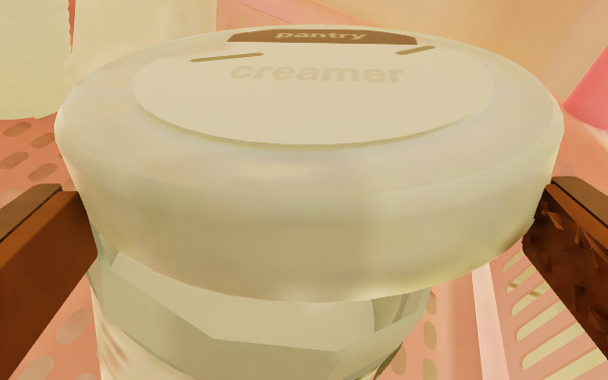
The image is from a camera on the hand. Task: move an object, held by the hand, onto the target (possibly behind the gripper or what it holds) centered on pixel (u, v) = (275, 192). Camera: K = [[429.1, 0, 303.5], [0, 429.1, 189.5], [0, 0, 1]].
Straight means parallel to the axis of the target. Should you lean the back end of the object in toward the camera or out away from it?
toward
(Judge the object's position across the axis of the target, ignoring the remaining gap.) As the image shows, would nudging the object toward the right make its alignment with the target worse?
Yes
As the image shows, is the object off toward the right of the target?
Yes
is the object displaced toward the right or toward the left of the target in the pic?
toward the right
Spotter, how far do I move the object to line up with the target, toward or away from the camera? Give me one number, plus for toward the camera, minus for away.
+1.1 mm
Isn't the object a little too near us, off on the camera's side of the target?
No
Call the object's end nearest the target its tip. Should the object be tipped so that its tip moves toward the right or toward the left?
Its tip should move toward the left.
